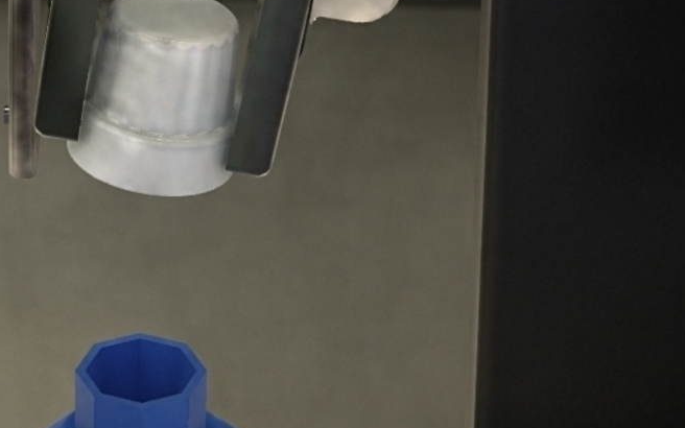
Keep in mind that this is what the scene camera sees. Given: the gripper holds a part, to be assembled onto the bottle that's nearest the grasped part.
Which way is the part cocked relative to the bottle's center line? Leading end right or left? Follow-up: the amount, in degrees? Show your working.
Leading end at (150,157)
20 mm back along its center line: (171,36)
If it were straight, that would be at (150,39)
The difference has a component of 21.3 px right
At about 6.95 px/mm, that's 21.3 / 6.95 = 3.1 mm
Its back end leans asin(3.1 / 20) = 9° that way, so its leading end points left
Answer: left, 9 deg

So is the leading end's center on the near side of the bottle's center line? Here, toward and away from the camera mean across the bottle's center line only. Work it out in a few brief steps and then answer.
Leading end at (150,157), bottle at (140,369)
Gap along the axis ≈ 35.9 mm
Pushed straight on, it lands at (149,359)
Its miss has a component of 9.9 px to the far side
Scale that way ≈ 3.8 px/mm
Offset = 9.9 / 3.8 = 2.6 mm
Answer: no

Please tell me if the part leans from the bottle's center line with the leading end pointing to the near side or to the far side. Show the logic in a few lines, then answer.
If it were straight, the part would be seen about 58° from end-on
It's seen about 63° from end-on
Its back end leans 63 - 58 = 5° to the far side, so its leading end points to the near side
Answer: near side
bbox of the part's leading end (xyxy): [66, 117, 232, 198]
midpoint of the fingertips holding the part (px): (155,121)
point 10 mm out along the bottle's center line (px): (140,314)
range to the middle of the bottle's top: 68.7 cm
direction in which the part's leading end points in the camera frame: [-0.15, 0.87, 0.48]
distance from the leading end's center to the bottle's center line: 2.9 mm
